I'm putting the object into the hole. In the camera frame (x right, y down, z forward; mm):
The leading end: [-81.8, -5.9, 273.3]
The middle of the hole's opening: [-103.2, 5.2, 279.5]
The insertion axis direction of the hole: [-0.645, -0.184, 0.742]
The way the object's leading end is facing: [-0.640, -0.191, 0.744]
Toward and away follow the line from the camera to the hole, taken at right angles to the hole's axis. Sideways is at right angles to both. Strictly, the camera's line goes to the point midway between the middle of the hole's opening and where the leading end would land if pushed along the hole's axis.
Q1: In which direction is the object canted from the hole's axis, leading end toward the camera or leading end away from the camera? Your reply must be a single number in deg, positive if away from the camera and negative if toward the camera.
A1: 0

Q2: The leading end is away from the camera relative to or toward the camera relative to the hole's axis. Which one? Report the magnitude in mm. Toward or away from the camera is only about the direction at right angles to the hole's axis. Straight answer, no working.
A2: away, 5.2 mm

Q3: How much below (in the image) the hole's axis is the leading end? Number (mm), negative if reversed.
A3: -18.0

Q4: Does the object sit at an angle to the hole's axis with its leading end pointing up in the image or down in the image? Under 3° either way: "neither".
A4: neither
